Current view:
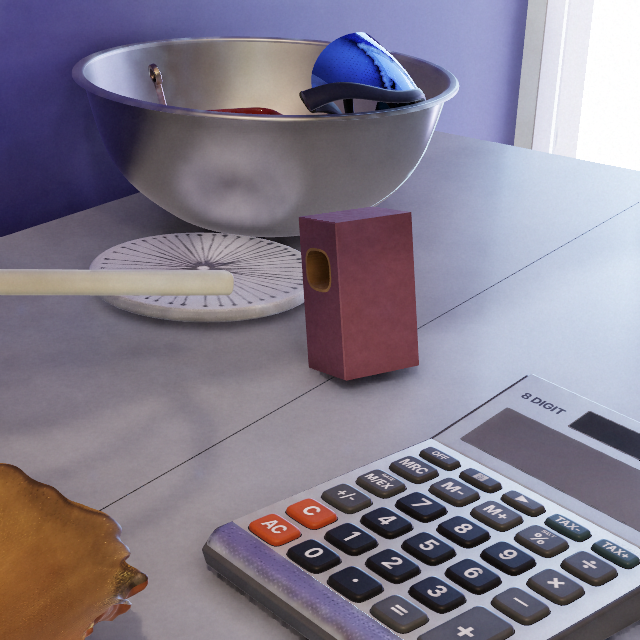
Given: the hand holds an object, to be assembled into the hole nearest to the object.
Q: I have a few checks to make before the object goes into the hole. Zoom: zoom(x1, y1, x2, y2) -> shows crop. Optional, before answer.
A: zoom(140, 120, 420, 400)
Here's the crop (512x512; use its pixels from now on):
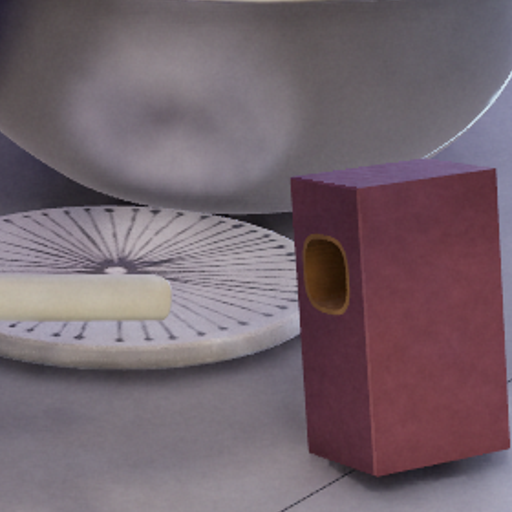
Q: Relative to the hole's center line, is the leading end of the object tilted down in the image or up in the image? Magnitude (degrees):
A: Down, 7 degrees
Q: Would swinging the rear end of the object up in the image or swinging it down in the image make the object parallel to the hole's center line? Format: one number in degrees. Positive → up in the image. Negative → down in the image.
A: -7
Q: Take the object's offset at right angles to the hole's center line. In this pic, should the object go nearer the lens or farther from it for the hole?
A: Farther
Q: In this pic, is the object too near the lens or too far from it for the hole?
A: Too near
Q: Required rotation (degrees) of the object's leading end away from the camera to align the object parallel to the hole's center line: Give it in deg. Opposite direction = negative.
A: -2
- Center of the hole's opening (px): (325, 274)
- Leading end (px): (161, 297)
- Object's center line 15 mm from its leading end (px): (94, 299)
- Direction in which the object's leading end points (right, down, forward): [0.86, -0.04, 0.52]
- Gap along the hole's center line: 41.8 mm
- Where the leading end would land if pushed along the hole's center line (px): (340, 268)
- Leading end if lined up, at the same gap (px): (148, 303)
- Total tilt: 7 degrees
